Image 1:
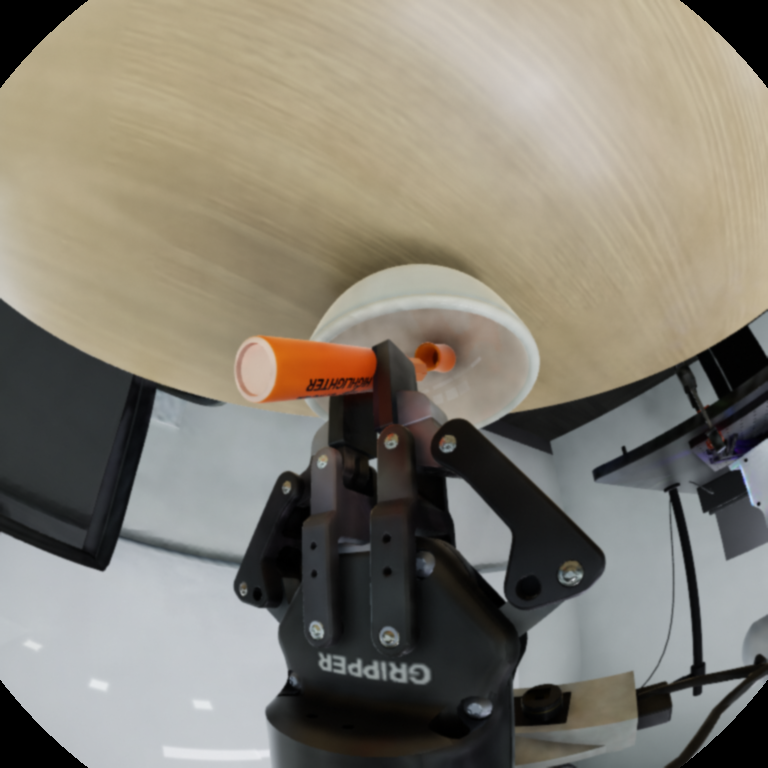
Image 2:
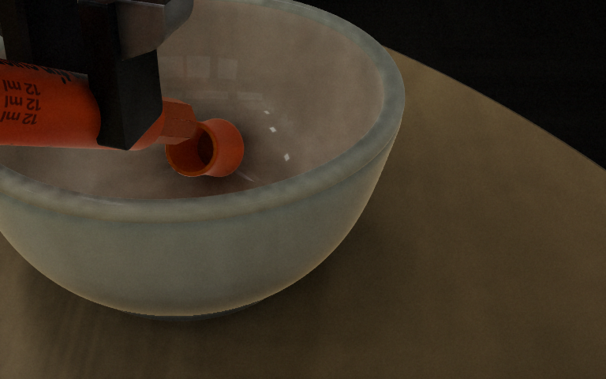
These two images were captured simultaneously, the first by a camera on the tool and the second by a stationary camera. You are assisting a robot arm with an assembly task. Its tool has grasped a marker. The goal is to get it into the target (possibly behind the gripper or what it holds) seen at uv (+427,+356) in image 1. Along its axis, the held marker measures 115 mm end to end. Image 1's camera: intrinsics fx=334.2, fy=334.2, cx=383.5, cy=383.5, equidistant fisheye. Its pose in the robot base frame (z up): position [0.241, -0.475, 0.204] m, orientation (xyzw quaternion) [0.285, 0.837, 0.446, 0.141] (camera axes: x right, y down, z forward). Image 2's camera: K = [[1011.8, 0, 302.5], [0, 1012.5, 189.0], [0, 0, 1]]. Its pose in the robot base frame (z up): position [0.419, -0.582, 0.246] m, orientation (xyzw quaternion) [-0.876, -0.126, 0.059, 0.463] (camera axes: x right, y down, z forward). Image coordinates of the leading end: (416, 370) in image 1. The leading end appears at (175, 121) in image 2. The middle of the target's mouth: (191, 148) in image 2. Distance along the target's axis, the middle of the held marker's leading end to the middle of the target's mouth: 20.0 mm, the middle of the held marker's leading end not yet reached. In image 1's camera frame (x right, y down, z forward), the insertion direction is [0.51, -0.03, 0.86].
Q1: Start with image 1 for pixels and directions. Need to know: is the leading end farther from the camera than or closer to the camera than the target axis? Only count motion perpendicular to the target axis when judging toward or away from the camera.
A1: Closer

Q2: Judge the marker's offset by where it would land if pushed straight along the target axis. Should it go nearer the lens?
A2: No

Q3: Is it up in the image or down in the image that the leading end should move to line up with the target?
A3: Up

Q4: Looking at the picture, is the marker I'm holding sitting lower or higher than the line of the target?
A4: lower

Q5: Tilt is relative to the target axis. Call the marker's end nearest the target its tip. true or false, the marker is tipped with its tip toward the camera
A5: false

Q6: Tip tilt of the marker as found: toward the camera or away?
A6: As found, the tip is tilted 4.2° away from the camera.
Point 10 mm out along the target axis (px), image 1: (420, 356)
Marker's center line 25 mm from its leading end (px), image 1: (397, 370)
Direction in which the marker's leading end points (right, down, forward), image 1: [0.45, -0.03, 0.89]
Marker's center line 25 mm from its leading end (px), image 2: (137, 117)
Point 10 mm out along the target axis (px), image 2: (179, 149)
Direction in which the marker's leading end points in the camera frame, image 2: [0.29, -0.02, 0.96]
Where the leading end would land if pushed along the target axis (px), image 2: (198, 122)
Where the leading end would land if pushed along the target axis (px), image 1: (430, 370)
